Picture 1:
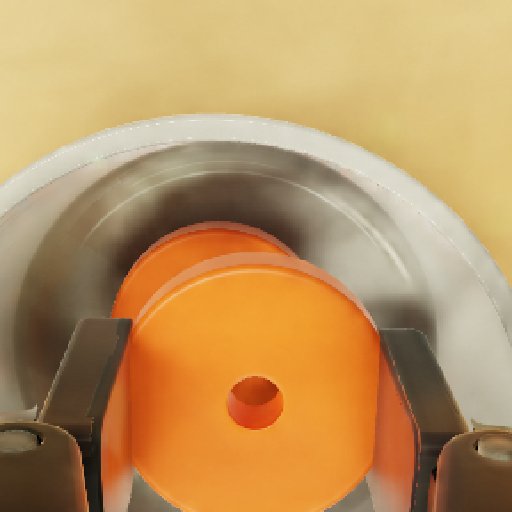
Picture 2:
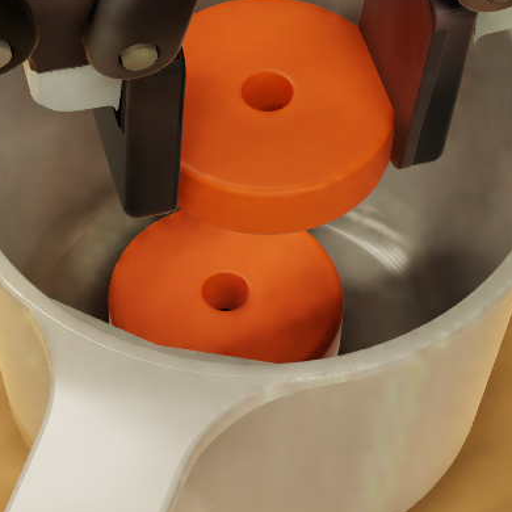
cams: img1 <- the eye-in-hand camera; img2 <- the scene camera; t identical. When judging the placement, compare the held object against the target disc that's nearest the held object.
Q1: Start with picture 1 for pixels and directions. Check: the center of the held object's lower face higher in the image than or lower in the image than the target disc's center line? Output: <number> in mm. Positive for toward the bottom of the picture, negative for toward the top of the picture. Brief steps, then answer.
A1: Leading end at (255, 380), target disc at (219, 339)
Gap along the axis ≈ 33.0 mm
Pushed straight on, it lands at (255, 323)
Its miss has a component of 15.2 px toward the top of the picture
Scale that way ≈ 5.81 px/mm
Offset = 15.2 / 5.81 = 2.6 mm
Answer: -2.6
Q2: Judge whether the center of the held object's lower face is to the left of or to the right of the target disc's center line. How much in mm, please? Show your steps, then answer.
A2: Leading end at (255, 380), target disc at (219, 339)
Gap along the axis ≈ 33.0 mm
Pushed straight on, it lands at (255, 323)
Its miss has a component of 37.0 px to the right
Scale that way ≈ 5.99 px/mm
Offset = 37.0 / 5.99 = 6.2 mm
Answer: 6.2 mm right
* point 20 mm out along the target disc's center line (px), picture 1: (214, 373)
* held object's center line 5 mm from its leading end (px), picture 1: (255, 391)
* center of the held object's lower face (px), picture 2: (264, 136)
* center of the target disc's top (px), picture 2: (226, 294)
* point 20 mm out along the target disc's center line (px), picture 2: (228, 215)
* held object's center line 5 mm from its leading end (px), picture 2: (266, 113)
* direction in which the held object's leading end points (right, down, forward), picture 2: [0.01, 0.59, 0.81]
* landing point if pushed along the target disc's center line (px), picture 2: (258, 271)
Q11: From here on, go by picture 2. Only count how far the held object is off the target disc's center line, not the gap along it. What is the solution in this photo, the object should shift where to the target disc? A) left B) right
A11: A
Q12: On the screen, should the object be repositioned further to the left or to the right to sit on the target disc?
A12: It should be repositioned further to the left.
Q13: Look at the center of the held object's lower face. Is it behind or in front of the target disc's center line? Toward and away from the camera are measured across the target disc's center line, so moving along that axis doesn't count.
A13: behind
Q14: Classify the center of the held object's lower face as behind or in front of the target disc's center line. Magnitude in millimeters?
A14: 4.6 mm behind
